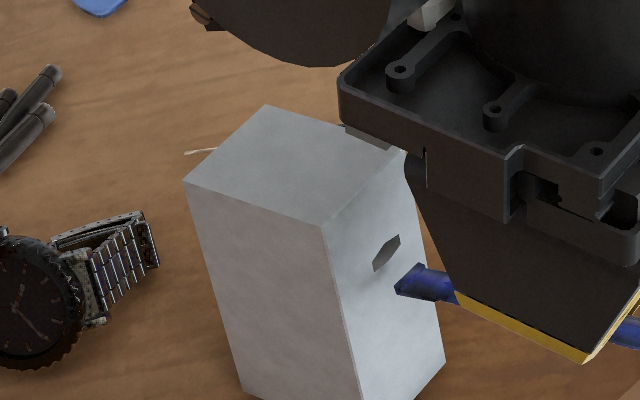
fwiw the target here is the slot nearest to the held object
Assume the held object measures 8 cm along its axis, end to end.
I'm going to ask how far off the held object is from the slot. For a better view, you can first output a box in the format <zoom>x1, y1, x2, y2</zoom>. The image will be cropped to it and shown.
<zoom>310, 210, 470, 370</zoom>
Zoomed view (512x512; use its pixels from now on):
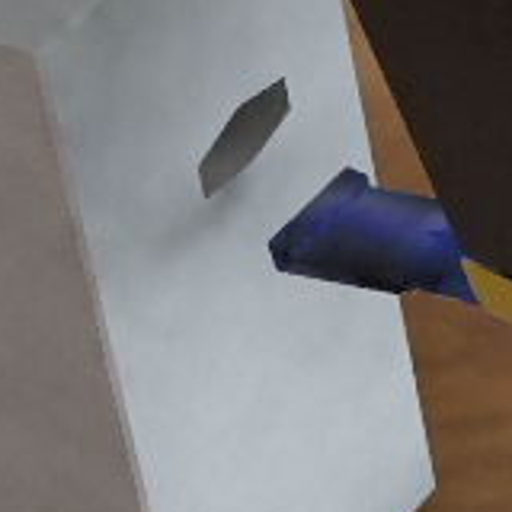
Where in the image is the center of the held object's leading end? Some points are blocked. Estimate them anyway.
[309, 218]
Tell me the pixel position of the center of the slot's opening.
[244, 135]
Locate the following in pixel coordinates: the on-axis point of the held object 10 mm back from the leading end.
[404, 239]
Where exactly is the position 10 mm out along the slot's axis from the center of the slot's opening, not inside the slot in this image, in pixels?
[342, 168]
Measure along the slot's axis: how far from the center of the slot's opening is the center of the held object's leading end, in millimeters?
9.0 mm
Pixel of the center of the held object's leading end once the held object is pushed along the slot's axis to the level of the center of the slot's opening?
[221, 187]
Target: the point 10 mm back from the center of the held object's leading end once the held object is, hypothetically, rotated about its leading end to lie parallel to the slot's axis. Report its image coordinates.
[410, 253]
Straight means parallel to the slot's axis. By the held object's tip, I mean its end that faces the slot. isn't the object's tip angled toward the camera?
no
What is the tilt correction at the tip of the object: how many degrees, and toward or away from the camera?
7° toward the camera
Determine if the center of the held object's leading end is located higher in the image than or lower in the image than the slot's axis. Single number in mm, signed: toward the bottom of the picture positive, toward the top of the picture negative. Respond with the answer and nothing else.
4.7
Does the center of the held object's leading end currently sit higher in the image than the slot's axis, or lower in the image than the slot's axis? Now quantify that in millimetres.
Lower, 4.7 mm
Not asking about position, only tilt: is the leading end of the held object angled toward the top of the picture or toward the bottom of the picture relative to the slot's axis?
Down
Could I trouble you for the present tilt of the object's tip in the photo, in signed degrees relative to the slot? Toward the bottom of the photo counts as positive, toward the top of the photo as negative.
+5°
